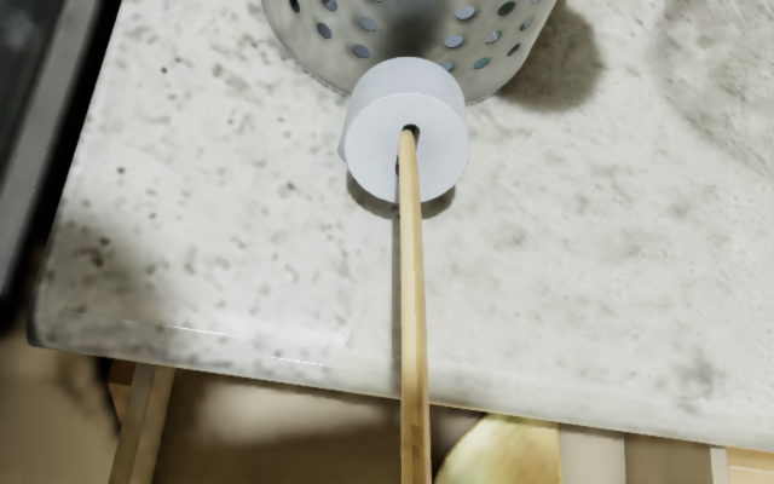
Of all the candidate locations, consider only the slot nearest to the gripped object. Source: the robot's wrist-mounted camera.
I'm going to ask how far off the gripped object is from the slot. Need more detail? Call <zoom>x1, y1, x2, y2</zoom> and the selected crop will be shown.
<zoom>270, 40, 500, 270</zoom>
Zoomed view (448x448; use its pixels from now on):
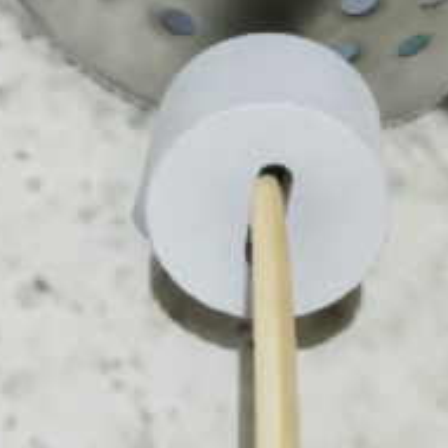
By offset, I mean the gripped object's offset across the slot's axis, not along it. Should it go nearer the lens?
No
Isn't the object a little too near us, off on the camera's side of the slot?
Yes
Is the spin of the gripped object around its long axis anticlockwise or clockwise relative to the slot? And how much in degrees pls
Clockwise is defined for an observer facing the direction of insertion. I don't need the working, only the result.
16° anticlockwise
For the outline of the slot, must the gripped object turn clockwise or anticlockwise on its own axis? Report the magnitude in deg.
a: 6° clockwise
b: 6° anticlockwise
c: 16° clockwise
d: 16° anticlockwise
c
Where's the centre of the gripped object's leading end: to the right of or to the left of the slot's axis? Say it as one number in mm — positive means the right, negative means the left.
0.5
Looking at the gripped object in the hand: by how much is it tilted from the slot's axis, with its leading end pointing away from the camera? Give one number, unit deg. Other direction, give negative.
0
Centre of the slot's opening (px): (267, 217)
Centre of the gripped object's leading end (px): (270, 212)
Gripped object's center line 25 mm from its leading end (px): (270, 293)
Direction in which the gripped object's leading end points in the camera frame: [0.02, -0.58, 0.82]
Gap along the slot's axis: 2.9 mm
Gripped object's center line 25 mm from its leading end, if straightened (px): (271, 292)
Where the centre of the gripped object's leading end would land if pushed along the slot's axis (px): (270, 203)
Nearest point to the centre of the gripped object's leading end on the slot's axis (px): (267, 226)
